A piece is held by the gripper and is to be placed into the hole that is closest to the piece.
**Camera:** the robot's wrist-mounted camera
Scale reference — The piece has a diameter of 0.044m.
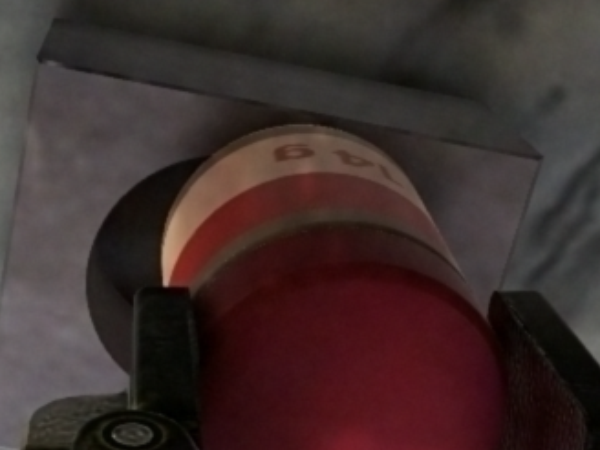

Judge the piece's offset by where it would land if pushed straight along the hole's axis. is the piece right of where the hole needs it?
yes
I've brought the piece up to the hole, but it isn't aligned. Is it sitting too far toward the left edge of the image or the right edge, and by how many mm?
The right edge, 13.4 mm
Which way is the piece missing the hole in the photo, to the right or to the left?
It's missing it to the right.
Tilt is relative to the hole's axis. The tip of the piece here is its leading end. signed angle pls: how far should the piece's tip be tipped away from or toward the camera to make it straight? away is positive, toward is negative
+5.7°
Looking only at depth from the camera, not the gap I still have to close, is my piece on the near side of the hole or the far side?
It's on the near side.
